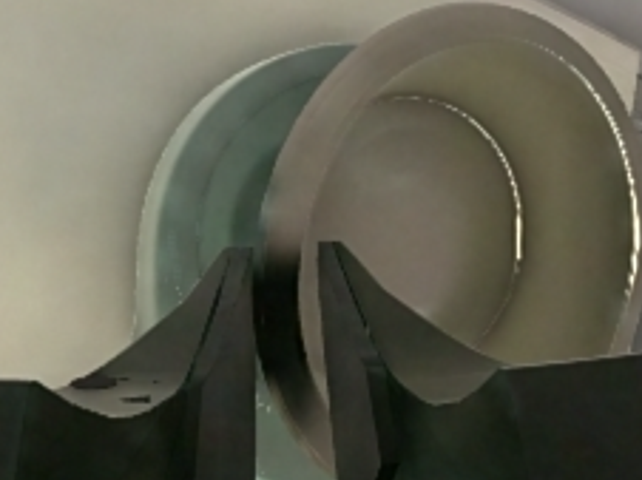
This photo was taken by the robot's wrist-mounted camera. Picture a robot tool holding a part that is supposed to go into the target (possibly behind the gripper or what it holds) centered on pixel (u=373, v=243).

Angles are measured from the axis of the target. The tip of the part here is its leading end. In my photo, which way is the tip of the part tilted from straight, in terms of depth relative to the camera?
Toward the camera
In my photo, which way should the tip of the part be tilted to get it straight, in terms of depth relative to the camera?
Away from the camera
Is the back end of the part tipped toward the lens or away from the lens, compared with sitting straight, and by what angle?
Away from the lens, 14°
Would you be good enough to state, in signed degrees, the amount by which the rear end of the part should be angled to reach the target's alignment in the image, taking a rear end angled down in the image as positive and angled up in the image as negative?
-5°
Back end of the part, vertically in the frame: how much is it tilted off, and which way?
5°, down
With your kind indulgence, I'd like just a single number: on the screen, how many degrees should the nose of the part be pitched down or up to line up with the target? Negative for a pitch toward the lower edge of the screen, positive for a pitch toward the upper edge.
-5°
